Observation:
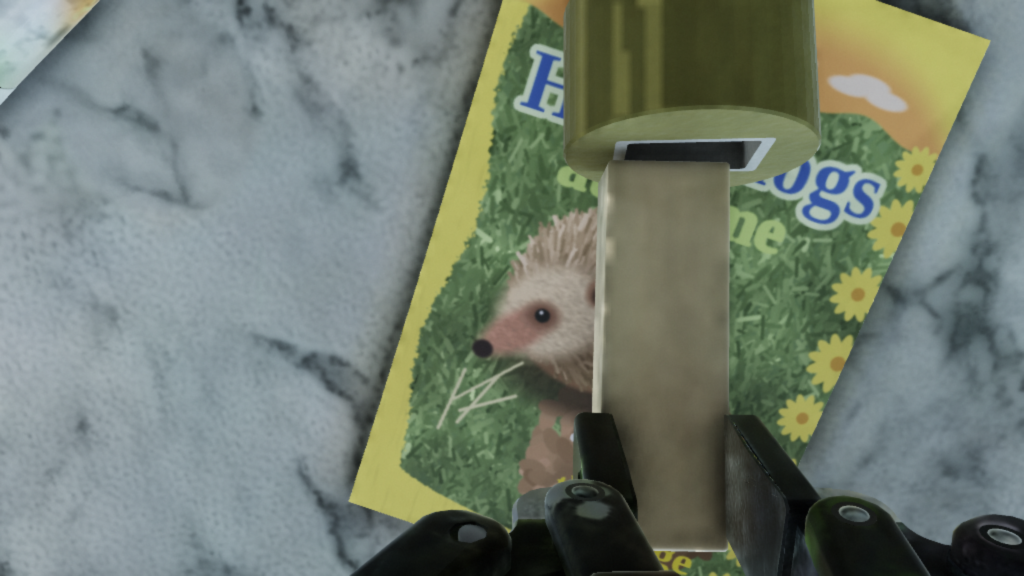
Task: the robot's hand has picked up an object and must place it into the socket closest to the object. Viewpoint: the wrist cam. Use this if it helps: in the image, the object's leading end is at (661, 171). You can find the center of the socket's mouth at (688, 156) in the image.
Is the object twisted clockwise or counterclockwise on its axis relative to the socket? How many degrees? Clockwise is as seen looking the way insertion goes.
clockwise, 5.9 degrees
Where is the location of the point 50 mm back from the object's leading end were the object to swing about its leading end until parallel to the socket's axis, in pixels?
(666, 411)
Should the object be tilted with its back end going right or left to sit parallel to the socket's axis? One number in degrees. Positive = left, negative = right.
-0.4
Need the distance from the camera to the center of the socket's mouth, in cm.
18.5 cm
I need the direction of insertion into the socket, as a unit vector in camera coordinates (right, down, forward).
[0.01, -0.98, 0.18]
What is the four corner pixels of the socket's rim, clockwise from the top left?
(627, 142), (762, 140), (744, 168), (622, 169)
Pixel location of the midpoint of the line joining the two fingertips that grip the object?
(660, 460)
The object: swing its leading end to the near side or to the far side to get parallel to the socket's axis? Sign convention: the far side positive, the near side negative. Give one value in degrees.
+0.3
